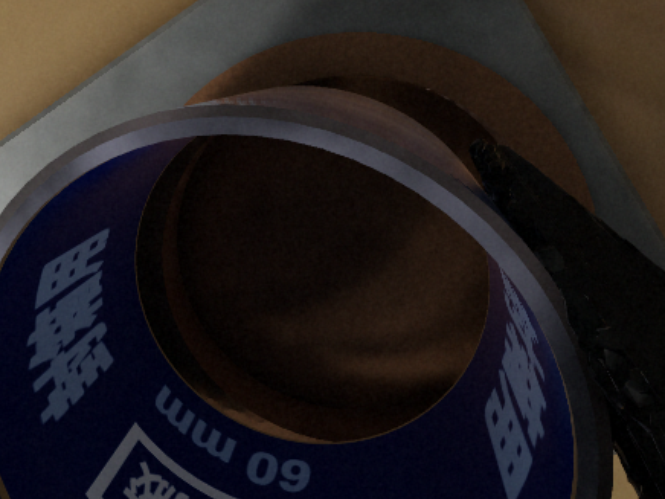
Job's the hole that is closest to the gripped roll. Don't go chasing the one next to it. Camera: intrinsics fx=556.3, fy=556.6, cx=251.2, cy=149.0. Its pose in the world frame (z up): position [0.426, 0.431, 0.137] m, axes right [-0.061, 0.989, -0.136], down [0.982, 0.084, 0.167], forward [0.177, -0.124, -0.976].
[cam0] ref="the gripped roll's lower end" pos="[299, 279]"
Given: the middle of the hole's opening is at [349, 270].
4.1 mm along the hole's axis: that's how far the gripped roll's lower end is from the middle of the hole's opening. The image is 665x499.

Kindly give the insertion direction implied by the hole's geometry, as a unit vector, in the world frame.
[0.00, 0.00, -1.00]

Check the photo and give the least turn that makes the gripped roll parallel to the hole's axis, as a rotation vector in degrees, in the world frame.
[-5, 1, 0]

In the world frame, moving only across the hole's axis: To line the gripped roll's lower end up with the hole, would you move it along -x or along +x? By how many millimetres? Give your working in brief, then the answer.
Move right ≈ 10.7 mm, along [-0.06, 1.00, 0.00]
Move farther from the camera ≈ -1.1 mm, along [1.00, 0.06, 0.00]
x: 10.7 × -0.06 + -1.1 × 1.0 = -1.7 mm
=> 1.7 mm -x

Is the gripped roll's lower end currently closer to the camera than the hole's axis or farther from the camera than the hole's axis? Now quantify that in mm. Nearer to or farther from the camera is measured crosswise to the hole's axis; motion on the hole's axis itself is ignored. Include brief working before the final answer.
Leading end at [299, 279], hole at [349, 270]
Gap along the axis ≈ 4.1 mm
Pushed straight in, it lands at [300, 272]
Its miss has a component of 4.7 px farther from the camera
Scale that way ≈ 4.27 px/mm
Offset = 4.7 / 4.27 = 1.1 mm
=> 1.1 mm farther

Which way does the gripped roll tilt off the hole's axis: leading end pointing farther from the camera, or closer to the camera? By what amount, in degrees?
1° farther

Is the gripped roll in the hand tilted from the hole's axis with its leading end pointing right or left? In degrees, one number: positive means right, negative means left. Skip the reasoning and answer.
5

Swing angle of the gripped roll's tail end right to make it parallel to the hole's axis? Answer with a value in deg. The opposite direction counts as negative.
5

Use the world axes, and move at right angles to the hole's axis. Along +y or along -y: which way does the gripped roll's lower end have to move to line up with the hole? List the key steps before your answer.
Move right ≈ 10.7 mm, along [-0.06, 1.00, 0.00]
Move farther from the camera ≈ -1.1 mm, along [1.00, 0.06, 0.00]
y: 10.7 × 1.0 + -1.1 × 0.06 = 10.6 mm
=> +y
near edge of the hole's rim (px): [354, 75]
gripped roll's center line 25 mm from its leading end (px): [278, 333]
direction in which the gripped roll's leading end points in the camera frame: [0.23, -0.15, 0.96]
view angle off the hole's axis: 22°
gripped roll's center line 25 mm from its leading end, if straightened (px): [292, 337]
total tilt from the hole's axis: 6°
